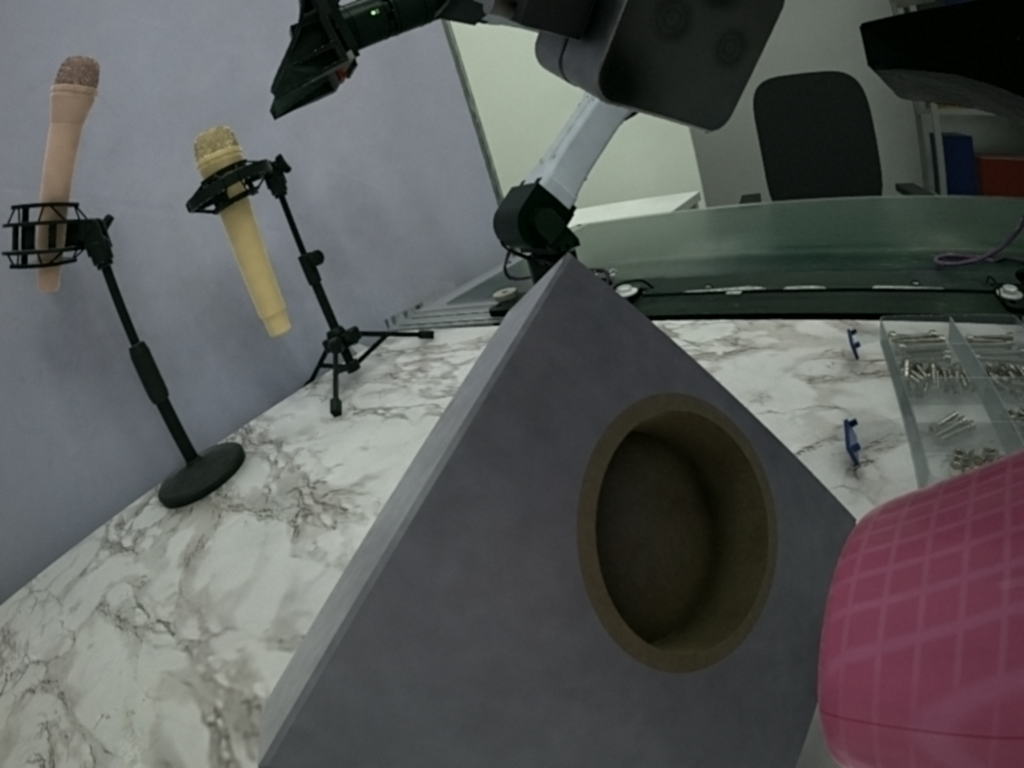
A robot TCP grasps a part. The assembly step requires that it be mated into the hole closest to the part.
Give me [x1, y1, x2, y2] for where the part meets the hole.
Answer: [394, 138, 1024, 768]
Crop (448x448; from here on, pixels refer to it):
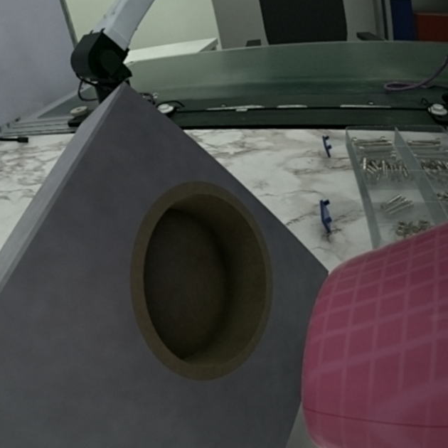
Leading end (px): (339, 355)
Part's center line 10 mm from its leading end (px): (383, 354)
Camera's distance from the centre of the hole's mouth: 9.0 cm
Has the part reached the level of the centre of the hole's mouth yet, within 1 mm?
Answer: No
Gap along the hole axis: 28.6 mm
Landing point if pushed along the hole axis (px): (239, 354)
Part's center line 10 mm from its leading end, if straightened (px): (383, 353)
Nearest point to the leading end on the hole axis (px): (317, 261)
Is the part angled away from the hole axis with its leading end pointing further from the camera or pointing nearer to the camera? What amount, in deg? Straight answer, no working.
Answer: 1° nearer
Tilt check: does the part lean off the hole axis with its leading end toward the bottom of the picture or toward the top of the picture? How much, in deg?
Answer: 1° up
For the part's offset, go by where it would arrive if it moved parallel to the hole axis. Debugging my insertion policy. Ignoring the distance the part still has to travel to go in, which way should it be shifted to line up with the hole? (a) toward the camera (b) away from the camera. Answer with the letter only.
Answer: a
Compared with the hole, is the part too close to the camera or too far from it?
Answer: Too far
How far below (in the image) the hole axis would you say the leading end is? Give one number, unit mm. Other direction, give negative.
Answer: 19.4
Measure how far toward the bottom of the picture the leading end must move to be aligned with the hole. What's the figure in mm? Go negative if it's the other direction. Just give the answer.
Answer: -19.4
